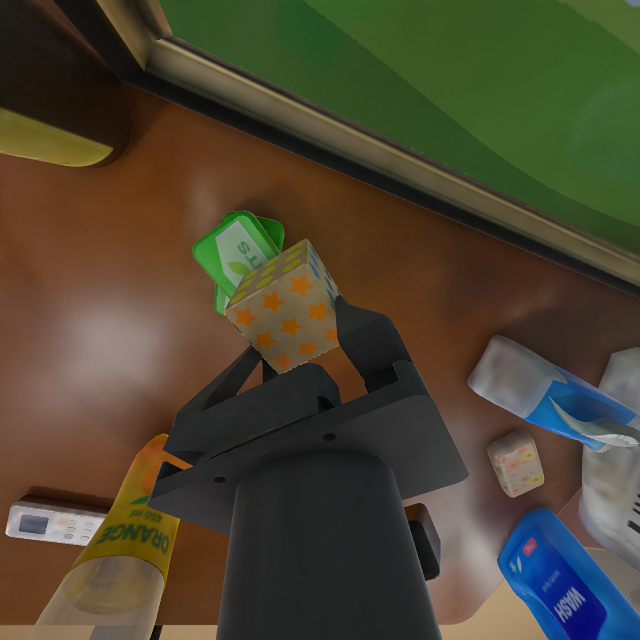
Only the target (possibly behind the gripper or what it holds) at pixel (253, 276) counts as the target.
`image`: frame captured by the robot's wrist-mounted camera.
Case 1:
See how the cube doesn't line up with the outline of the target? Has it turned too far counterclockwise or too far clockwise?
clockwise
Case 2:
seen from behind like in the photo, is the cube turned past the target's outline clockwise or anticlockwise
clockwise
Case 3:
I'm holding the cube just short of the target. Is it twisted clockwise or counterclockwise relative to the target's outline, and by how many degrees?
Clockwise, 2 degrees.
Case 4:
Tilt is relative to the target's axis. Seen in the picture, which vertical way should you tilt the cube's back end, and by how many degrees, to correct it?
Up, 8°
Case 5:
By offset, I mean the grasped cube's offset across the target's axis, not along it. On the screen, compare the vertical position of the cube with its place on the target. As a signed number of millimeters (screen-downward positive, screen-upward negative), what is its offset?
+7.0 mm
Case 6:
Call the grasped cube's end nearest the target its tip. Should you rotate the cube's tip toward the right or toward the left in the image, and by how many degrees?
Toward the left, 6°
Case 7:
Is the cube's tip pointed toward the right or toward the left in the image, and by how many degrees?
Toward the right, 6°
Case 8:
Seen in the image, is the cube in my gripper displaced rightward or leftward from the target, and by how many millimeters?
Rightward, 30.5 mm
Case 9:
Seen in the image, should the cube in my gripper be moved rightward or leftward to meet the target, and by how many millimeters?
Leftward, 30.5 mm
